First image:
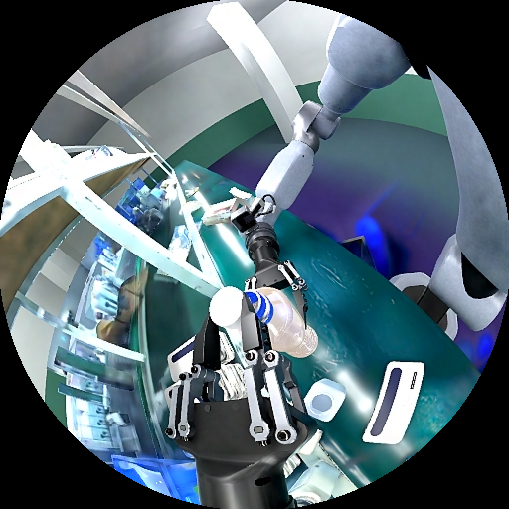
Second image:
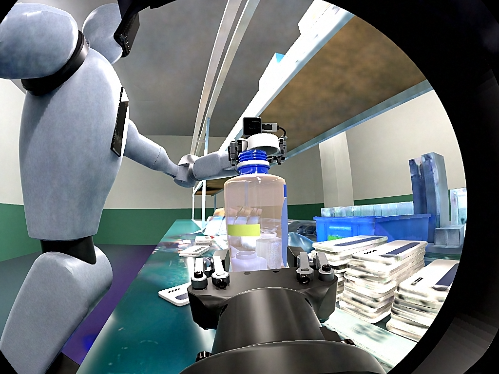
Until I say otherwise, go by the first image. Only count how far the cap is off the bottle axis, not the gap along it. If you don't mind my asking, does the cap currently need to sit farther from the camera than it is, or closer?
closer
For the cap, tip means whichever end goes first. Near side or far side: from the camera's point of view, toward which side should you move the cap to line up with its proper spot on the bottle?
Near side
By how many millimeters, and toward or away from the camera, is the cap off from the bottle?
6.2 mm away from the camera.
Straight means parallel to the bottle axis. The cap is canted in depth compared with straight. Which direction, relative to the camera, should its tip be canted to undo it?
Toward the camera
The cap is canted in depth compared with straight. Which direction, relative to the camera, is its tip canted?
Away from the camera
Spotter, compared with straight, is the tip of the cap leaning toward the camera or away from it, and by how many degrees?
Away from the camera, 3°
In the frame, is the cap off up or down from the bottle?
down
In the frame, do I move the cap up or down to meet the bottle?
up
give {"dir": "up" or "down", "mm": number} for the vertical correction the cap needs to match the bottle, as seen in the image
{"dir": "up", "mm": 10.7}
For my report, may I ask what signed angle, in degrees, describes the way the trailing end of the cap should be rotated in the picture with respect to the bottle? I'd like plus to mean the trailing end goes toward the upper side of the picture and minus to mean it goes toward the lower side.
+3°
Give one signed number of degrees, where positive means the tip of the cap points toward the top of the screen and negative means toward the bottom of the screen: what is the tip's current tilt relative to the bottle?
3
